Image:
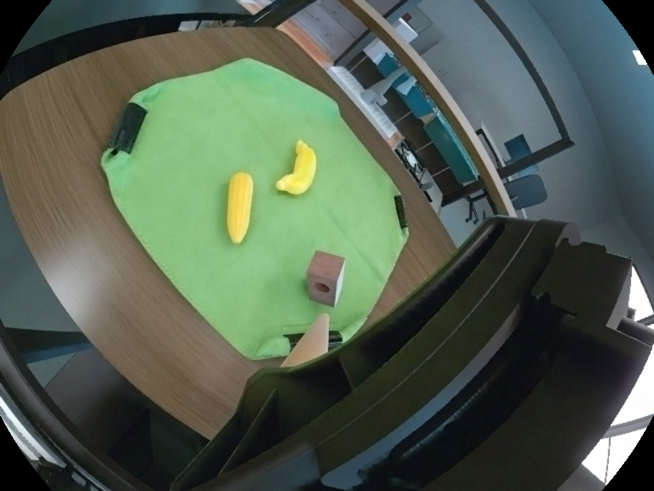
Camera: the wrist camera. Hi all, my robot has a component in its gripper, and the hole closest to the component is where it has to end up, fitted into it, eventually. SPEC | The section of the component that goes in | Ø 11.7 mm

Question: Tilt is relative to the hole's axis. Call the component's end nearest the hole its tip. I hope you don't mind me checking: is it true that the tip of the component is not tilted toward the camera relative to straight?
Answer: Yes

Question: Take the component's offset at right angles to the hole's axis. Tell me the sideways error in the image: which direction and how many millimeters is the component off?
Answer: Right, 8.5 mm

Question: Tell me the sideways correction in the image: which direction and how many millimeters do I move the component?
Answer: Left, 8.5 mm

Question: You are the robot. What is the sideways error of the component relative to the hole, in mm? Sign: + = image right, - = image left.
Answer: +8.5 mm

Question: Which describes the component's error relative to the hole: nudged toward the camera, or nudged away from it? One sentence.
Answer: It's nudged toward the camera.

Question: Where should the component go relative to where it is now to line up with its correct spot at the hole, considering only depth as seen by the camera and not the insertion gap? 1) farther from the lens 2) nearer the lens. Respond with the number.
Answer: 1

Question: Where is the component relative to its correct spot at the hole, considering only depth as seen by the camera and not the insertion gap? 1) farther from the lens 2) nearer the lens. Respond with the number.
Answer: 2
